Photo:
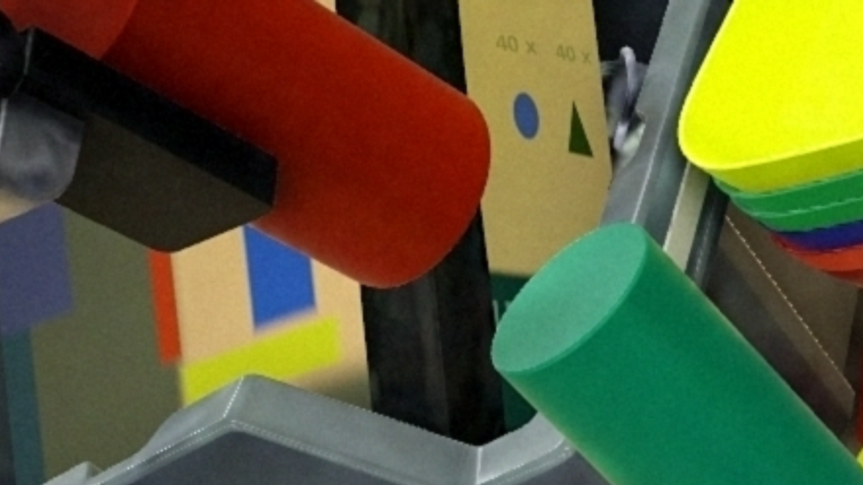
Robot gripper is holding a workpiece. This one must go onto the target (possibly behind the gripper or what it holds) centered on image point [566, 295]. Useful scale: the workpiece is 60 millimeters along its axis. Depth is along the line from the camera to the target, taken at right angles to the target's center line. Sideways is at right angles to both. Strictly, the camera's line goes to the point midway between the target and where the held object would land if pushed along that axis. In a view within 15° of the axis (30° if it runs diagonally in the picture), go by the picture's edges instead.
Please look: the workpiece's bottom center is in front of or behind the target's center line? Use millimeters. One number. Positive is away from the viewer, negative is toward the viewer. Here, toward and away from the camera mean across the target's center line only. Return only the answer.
-4.3
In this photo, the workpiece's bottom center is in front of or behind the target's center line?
in front
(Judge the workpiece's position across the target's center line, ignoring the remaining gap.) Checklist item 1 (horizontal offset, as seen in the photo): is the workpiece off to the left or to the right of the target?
Left
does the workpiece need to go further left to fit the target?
no
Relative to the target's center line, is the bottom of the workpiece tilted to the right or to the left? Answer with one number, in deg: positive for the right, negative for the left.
12
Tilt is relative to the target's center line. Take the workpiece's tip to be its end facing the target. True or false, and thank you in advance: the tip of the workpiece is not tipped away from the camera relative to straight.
False
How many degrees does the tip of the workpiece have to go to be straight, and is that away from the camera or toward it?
21°, toward the camera
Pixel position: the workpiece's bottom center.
(411, 188)
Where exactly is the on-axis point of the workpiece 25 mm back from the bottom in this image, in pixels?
(279, 112)
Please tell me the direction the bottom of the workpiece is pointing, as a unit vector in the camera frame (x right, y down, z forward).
[0.62, 0.34, 0.71]
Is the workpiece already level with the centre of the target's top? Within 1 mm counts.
no
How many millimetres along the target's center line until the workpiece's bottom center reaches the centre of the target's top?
29.5 mm
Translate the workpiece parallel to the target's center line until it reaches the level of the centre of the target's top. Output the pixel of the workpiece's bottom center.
(550, 329)
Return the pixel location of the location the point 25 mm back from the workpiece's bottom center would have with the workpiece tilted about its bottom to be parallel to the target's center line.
(285, 59)
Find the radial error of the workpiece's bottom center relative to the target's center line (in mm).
6.7
